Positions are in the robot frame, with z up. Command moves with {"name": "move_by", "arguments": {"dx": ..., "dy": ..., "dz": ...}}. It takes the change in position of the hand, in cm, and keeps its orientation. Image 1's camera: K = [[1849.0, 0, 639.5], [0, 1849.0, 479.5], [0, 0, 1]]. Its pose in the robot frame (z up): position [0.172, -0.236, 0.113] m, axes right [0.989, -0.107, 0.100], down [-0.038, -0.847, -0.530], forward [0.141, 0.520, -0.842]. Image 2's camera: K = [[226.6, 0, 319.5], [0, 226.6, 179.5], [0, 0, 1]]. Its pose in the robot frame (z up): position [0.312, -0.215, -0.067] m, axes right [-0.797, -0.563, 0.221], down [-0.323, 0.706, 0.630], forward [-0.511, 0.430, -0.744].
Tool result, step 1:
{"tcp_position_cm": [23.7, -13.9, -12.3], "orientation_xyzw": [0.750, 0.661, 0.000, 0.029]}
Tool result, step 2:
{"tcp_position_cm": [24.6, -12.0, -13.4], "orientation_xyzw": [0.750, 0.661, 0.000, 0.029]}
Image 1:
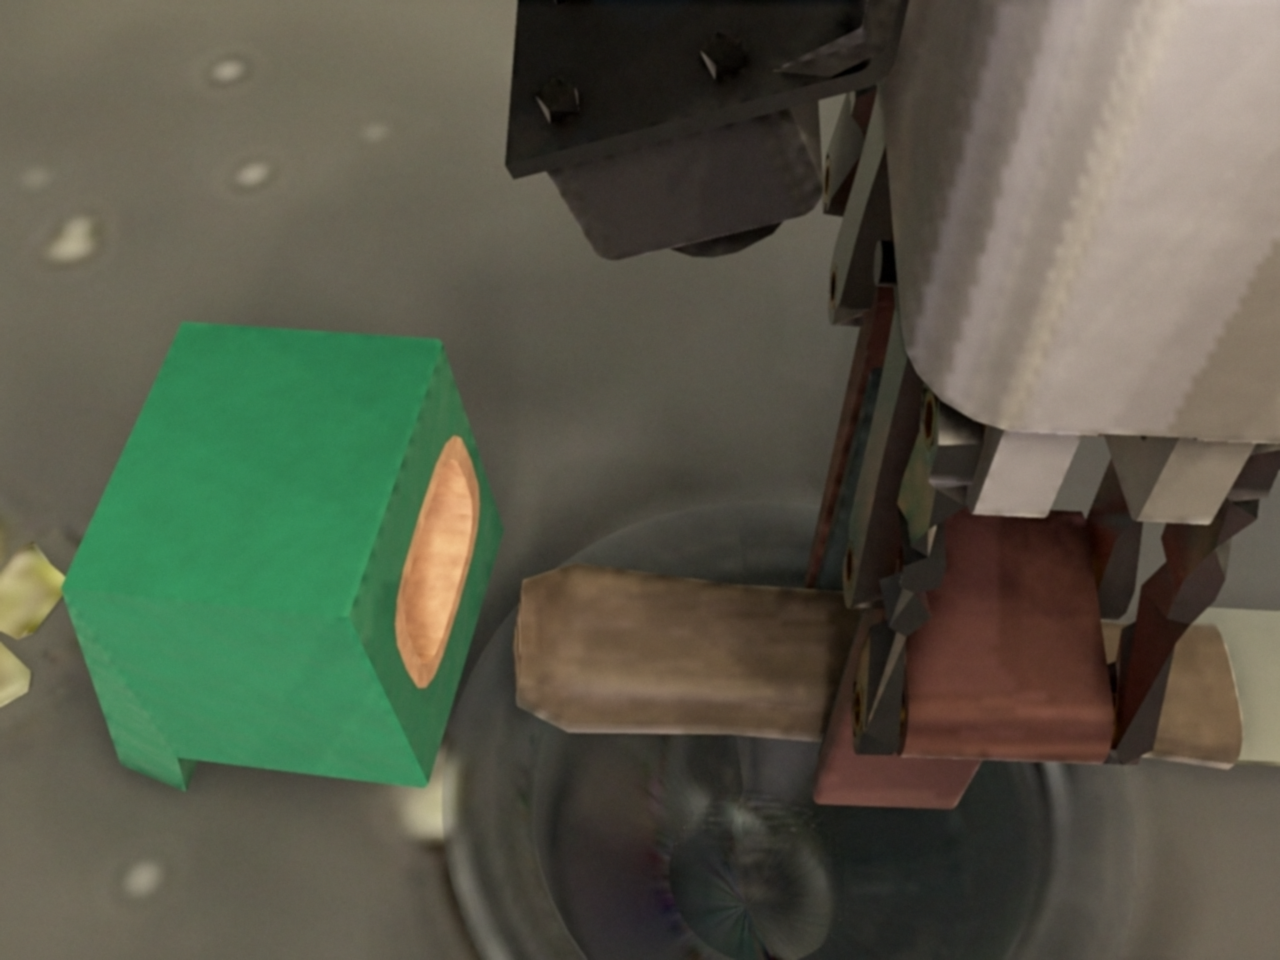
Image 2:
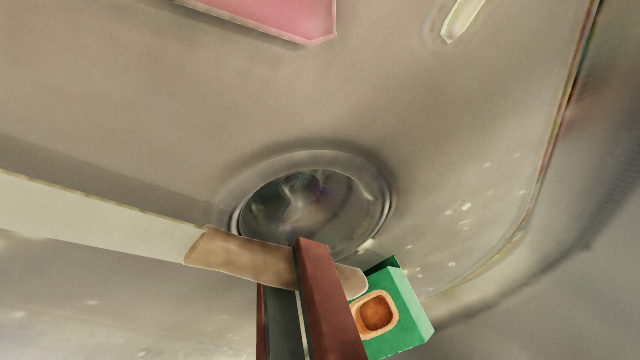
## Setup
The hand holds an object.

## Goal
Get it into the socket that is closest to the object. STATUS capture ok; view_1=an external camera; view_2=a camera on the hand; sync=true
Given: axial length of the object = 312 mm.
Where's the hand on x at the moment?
24.6 cm

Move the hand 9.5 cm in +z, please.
{"name": "move_by", "arguments": {"dx": 0.0, "dy": 0.0, "dz": 9.5}}

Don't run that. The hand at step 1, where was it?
[23.7, -13.9, -12.3]

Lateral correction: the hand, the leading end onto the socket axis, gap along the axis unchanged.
{"name": "move_by", "arguments": {"dx": -0.3, "dy": 0.4, "dz": 1.6}}
